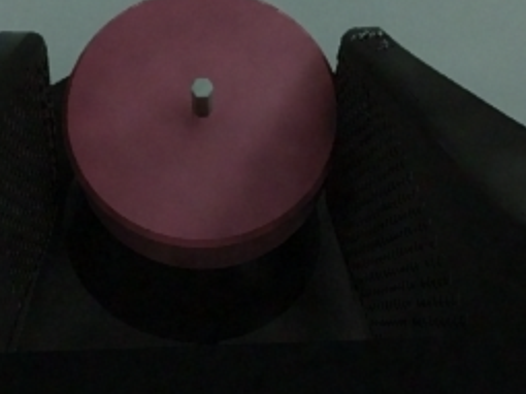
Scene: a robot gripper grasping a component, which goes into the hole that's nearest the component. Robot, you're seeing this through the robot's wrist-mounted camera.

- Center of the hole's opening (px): (194, 219)
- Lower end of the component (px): (203, 144)
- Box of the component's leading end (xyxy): [75, 31, 329, 270]
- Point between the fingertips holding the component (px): (202, 81)
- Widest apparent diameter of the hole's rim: 259 px
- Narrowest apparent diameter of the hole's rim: 223 px
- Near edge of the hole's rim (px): (170, 340)
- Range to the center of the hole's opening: 13.0 cm
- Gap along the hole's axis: 9 mm
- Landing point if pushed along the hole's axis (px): (197, 178)
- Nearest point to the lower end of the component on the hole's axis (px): (200, 187)
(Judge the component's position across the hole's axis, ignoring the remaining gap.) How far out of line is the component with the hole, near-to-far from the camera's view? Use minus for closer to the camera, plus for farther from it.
+7 mm
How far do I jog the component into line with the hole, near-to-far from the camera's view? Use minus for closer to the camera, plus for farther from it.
-7 mm
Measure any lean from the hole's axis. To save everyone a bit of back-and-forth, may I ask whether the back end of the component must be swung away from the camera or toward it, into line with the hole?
Away
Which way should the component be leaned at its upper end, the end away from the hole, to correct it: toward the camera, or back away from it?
Back away from it
